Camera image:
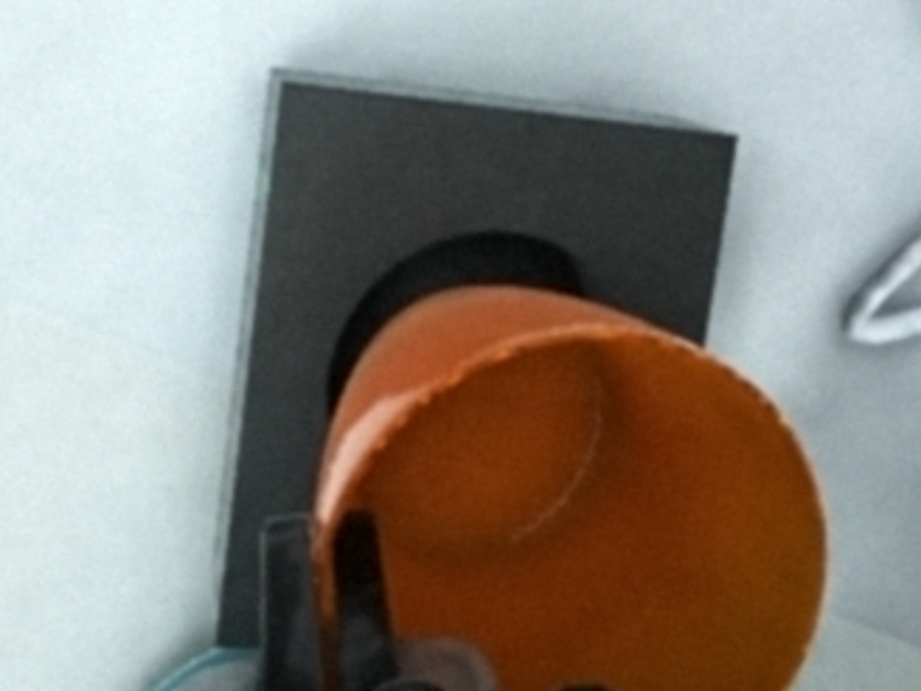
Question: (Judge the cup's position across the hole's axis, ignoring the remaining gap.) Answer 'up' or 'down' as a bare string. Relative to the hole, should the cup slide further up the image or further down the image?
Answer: up

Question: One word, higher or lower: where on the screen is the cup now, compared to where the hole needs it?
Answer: lower

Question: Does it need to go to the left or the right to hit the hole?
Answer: right

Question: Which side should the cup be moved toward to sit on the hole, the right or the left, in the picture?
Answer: right
